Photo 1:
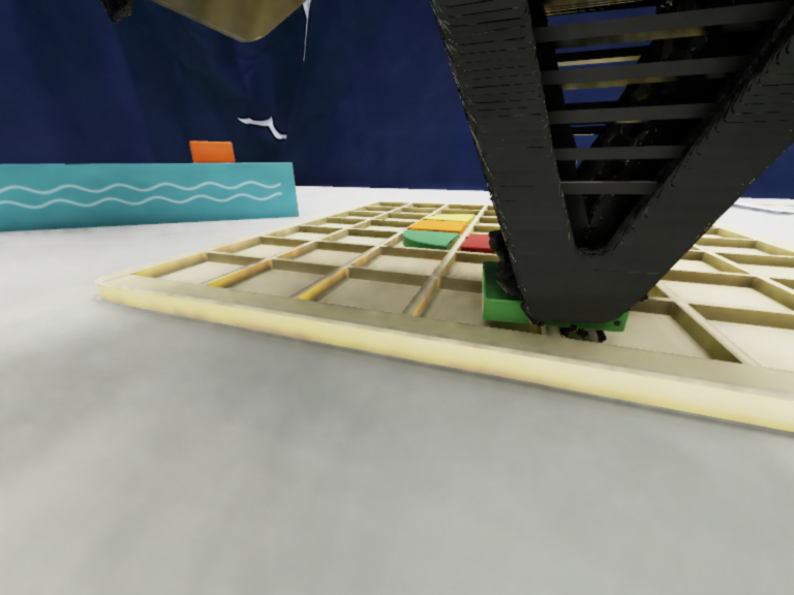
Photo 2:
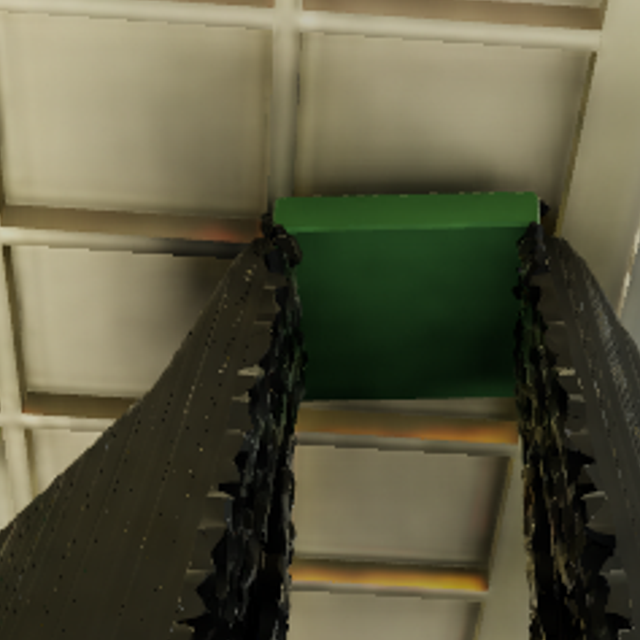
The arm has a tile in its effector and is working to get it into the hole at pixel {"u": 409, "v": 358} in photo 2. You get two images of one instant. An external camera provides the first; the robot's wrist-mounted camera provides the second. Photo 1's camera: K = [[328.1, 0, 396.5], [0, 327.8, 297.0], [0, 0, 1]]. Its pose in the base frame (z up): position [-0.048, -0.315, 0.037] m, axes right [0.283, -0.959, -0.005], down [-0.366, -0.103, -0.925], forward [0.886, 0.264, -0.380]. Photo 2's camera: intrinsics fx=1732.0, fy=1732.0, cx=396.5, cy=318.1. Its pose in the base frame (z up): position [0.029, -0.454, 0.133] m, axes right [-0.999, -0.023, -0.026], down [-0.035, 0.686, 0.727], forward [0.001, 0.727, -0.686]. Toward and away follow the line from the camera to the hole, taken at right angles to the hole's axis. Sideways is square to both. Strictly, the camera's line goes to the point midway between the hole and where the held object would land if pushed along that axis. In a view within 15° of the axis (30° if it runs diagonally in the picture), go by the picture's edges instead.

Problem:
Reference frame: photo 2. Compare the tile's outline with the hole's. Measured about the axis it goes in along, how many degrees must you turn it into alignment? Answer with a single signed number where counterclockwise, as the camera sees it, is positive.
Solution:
-6 degrees
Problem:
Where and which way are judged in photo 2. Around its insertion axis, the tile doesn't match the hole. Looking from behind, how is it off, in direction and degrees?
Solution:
Counter-clockwise by 6°
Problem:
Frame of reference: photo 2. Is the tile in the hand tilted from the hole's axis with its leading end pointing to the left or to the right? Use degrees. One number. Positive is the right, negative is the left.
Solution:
-1
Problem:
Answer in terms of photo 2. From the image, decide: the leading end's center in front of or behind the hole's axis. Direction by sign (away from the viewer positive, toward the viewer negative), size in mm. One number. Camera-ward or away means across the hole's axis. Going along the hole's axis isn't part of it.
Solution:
-12.9
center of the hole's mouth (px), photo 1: (481, 300)
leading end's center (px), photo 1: (539, 300)
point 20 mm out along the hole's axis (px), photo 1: (489, 215)
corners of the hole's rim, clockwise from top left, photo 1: (437, 277), (540, 287), (547, 335), (409, 315)
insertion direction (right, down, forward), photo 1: [0.01, 0.92, 0.38]
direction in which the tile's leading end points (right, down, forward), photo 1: [0.02, 0.92, 0.40]
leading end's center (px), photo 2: (409, 284)
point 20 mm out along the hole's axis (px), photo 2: (405, 504)
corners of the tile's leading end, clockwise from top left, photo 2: (274, 195), (538, 189), (532, 365), (294, 370)
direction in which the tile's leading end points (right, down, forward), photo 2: [0.00, -0.73, 0.68]
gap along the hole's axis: 1.4 mm
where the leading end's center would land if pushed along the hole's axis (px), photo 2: (410, 275)
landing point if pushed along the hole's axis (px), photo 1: (538, 305)
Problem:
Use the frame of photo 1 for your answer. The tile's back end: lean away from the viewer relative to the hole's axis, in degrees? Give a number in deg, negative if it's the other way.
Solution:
-1
